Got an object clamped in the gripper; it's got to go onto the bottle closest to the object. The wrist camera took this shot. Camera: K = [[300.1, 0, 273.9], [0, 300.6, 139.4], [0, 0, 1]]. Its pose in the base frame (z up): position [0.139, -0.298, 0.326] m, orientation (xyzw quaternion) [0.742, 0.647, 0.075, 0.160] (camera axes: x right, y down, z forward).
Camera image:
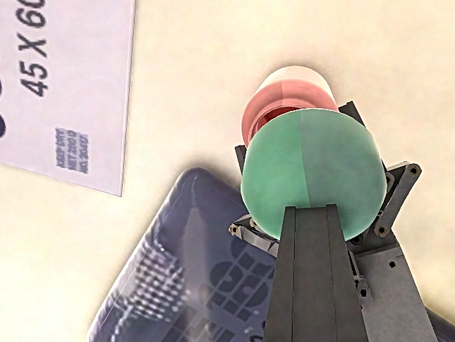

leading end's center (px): (310, 161)
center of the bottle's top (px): (288, 140)
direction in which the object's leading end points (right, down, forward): [0.08, -0.57, 0.82]
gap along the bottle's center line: 38.0 mm
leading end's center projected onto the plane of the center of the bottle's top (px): (309, 139)
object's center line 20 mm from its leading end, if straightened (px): (311, 177)
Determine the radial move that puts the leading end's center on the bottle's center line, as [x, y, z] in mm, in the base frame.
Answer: [-0.6, -14.4, 0.0]
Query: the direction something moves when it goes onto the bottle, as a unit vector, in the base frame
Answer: [0.00, 0.00, -1.00]
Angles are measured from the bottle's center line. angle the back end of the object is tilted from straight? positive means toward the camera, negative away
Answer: -15°
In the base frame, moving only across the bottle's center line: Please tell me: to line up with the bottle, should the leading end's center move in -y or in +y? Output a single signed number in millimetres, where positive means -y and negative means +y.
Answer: +14.4
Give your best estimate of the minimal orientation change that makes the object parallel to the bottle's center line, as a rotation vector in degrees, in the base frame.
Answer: [-1, -15, 0]
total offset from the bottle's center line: 14.4 mm
